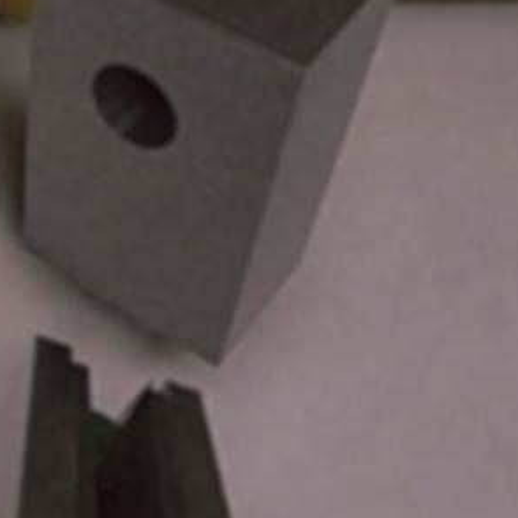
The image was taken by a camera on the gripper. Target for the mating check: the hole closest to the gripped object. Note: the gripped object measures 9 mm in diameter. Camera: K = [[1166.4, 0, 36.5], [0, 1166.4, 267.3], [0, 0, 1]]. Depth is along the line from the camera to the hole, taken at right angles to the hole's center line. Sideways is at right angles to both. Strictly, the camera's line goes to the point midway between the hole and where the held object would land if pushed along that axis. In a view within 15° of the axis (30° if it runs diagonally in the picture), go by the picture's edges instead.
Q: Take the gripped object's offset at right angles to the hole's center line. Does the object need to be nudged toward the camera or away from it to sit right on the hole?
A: Toward it
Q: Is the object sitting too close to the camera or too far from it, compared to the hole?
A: Too far
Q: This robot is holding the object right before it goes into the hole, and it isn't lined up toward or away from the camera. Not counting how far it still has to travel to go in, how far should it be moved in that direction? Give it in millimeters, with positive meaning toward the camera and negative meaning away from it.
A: +7.6 mm
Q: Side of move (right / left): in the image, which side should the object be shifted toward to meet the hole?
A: Left
